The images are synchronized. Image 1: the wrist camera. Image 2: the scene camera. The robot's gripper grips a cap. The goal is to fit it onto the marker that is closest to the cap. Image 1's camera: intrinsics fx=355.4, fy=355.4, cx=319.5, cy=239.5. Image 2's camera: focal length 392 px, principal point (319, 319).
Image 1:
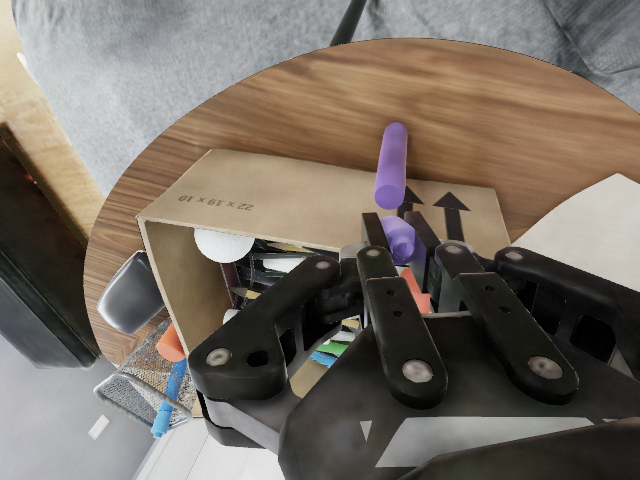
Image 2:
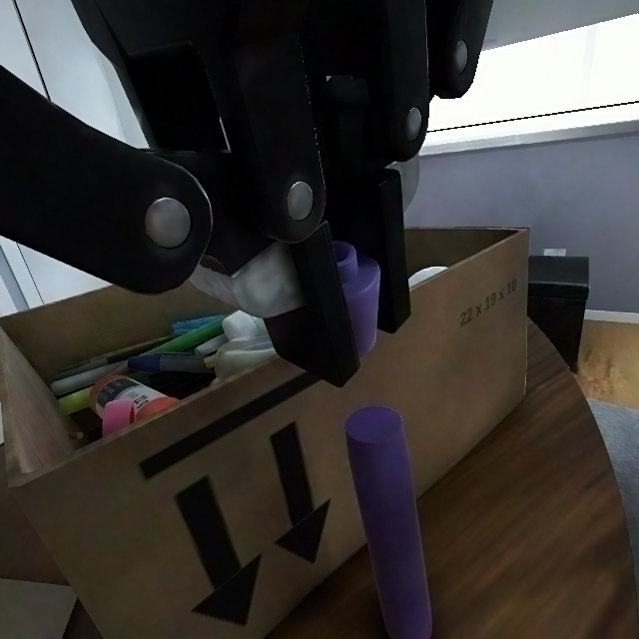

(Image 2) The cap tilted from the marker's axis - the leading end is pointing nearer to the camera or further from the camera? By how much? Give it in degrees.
23 degrees further
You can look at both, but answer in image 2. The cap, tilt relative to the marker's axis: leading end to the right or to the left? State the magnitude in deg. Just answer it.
3 degrees left
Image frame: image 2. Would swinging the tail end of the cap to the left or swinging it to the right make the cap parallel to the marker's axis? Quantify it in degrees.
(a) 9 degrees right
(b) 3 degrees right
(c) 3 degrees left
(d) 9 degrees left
c
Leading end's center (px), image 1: (390, 231)
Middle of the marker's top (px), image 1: (388, 197)
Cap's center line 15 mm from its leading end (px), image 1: (396, 241)
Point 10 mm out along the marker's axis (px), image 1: (387, 207)
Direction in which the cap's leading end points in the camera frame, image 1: [-0.01, -0.33, 0.94]
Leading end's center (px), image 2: (343, 338)
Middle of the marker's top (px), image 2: (372, 422)
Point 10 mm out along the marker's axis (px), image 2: (368, 391)
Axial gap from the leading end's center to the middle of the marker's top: 26.3 mm
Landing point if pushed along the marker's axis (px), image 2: (358, 425)
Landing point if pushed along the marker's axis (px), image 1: (393, 202)
